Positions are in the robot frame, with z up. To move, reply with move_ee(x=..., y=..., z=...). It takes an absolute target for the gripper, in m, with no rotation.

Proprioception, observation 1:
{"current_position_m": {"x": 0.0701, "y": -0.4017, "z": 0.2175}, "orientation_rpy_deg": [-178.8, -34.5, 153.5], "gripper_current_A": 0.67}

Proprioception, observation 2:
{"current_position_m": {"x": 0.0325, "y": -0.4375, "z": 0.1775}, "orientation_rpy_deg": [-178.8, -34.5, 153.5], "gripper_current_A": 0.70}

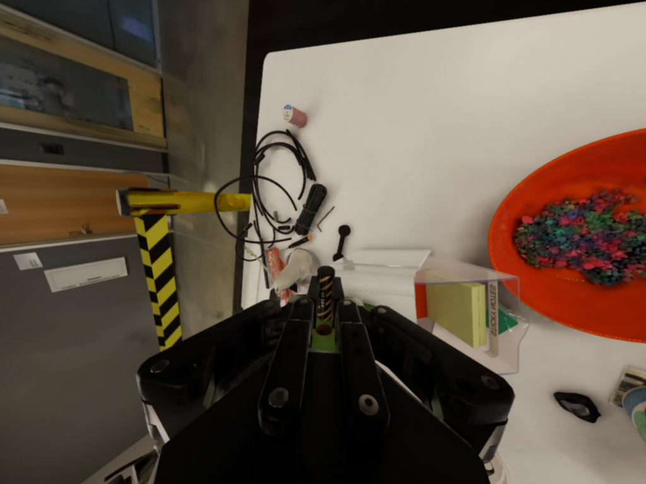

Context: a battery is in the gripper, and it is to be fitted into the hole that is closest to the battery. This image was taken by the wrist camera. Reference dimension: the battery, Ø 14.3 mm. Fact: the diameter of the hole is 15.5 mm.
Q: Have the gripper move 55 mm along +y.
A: move_ee(x=0.0325, y=-0.3825, z=0.1775)
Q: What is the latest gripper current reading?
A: 0.70 A
